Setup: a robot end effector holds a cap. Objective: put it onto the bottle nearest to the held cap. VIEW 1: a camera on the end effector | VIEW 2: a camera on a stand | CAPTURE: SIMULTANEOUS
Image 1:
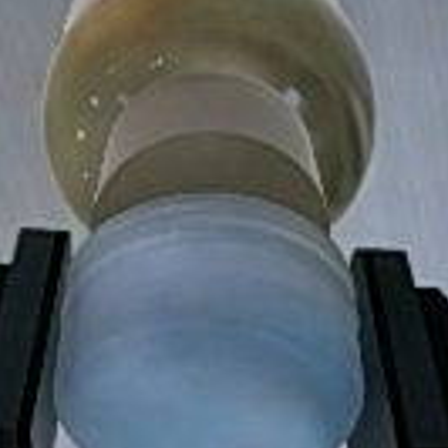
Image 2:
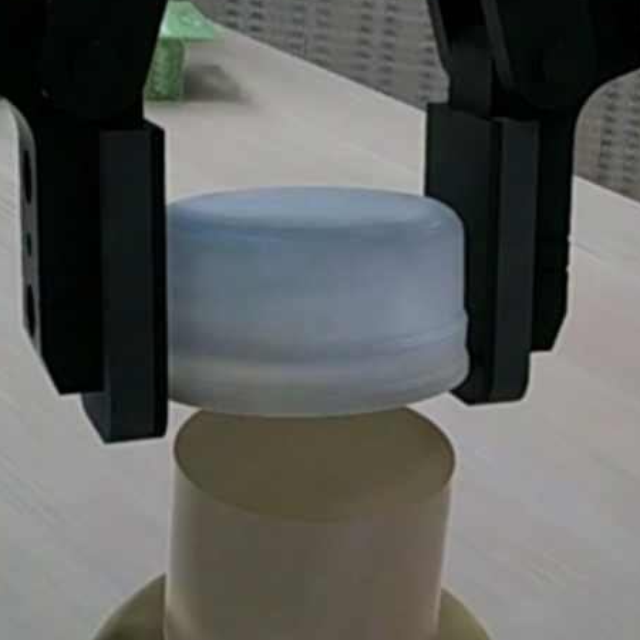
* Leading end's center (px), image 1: [208, 303]
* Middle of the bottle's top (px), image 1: [209, 241]
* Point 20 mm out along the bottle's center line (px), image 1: [210, 319]
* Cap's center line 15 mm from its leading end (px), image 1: [208, 385]
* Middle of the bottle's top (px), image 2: [316, 448]
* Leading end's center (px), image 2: [306, 371]
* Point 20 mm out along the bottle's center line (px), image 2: [329, 302]
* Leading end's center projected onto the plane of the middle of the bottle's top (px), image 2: [302, 427]
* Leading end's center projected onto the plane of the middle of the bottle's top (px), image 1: [208, 273]

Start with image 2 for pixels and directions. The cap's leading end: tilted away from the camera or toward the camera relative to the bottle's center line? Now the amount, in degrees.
11° toward

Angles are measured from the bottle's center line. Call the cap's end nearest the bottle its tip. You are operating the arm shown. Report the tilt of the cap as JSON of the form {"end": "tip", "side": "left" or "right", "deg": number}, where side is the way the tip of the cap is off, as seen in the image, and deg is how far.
{"end": "tip", "side": "right", "deg": 5}

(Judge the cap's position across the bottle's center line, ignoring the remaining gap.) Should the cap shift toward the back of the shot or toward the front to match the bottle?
Toward the front

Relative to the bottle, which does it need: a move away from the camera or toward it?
toward

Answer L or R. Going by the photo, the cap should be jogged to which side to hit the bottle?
R

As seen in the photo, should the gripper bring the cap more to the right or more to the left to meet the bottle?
It should bring it more to the right.
